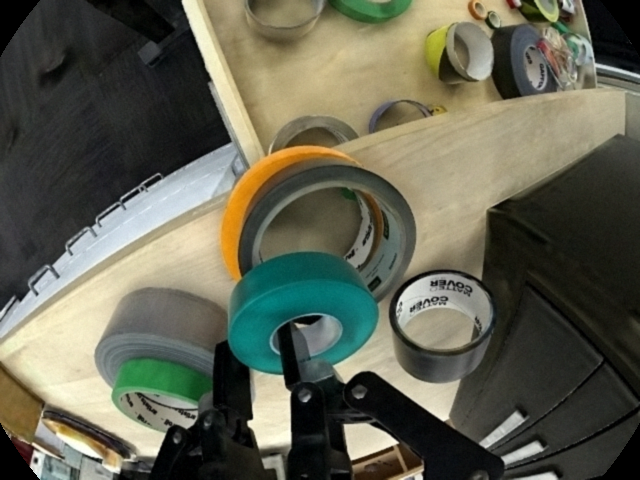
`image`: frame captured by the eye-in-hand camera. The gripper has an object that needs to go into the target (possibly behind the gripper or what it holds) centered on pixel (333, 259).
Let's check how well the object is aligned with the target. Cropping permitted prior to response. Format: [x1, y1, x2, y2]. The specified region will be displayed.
[130, 120, 430, 420]
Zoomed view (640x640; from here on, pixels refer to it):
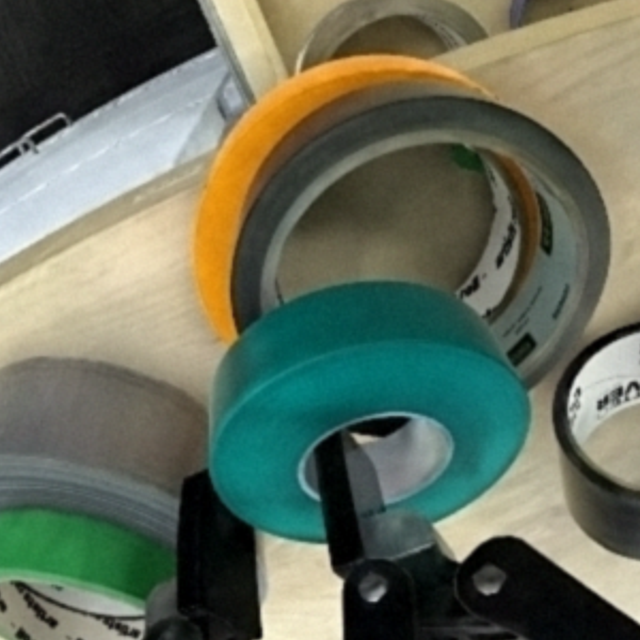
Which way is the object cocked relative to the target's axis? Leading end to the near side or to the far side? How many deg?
4° to the near side
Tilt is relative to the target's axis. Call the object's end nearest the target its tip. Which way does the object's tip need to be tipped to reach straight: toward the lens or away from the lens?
Away from the lens, by 4°.
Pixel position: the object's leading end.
[360, 402]
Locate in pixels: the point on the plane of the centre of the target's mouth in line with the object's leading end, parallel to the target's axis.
[356, 383]
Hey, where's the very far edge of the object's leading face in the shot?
[394, 476]
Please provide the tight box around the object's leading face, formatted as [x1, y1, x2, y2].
[210, 278, 500, 486]
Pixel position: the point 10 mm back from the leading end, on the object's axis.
[368, 432]
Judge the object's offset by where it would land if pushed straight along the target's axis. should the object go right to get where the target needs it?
yes
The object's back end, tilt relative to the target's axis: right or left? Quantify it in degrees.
1° right
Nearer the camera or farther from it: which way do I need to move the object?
Nearer the camera.
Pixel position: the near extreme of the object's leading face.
[311, 289]
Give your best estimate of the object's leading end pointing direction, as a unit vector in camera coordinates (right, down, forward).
[-0.25, -0.52, 0.82]
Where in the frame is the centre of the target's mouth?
[433, 297]
